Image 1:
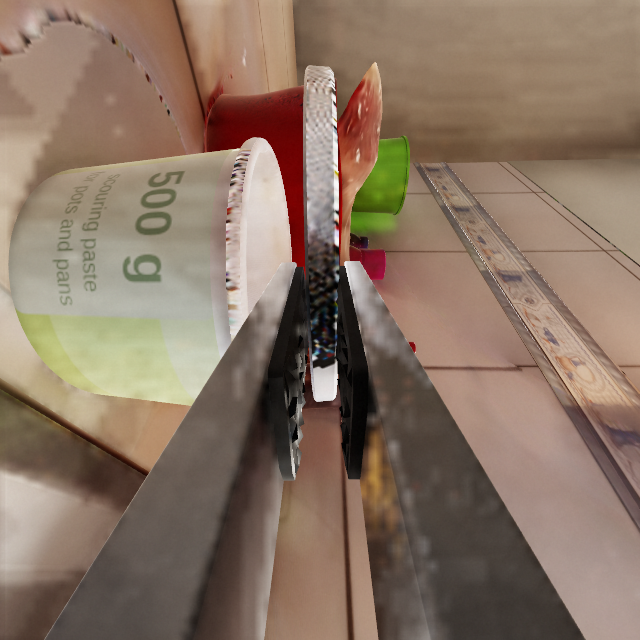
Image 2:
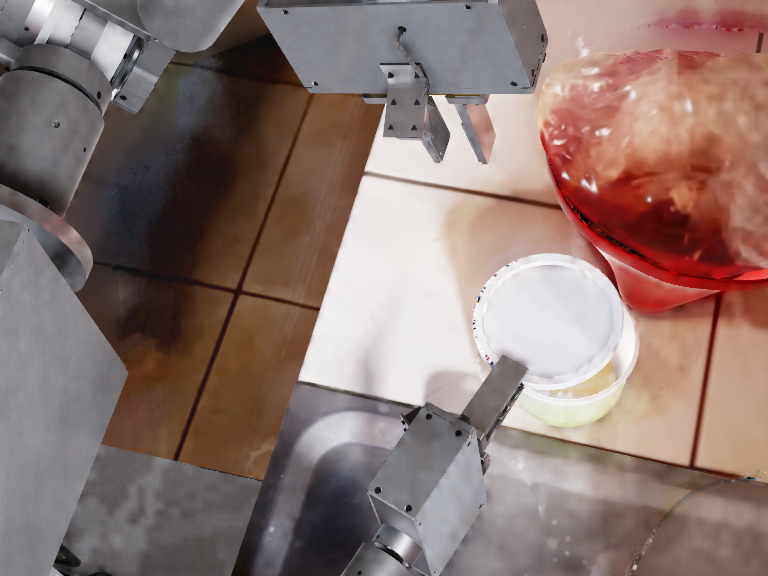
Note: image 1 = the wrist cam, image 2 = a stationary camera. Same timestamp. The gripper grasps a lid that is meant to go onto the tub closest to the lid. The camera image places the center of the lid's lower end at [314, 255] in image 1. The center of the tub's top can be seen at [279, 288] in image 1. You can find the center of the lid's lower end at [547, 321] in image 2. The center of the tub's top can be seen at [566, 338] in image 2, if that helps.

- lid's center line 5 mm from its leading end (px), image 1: [325, 255]
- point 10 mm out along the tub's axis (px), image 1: [300, 288]
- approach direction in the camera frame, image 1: [-1.00, 0.01, 0.02]
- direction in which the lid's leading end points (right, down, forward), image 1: [-1.00, 0.02, 0.02]
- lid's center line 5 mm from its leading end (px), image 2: [547, 319]
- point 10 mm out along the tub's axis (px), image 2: [566, 333]
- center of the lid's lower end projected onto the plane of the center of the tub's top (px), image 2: [548, 331]
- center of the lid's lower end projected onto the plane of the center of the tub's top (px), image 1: [276, 255]

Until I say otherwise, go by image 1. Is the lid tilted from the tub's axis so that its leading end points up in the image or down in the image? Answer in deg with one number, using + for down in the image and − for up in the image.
1

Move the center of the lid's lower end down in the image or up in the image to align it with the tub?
down

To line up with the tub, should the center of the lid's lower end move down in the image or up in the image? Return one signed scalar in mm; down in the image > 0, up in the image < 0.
15.3

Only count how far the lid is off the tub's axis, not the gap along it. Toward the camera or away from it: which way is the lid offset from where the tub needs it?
Toward

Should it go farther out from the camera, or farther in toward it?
Farther out from the camera, 7.0 mm.

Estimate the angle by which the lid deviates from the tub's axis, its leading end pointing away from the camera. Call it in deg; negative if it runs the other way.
0

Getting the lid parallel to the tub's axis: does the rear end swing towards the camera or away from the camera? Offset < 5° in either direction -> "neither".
neither
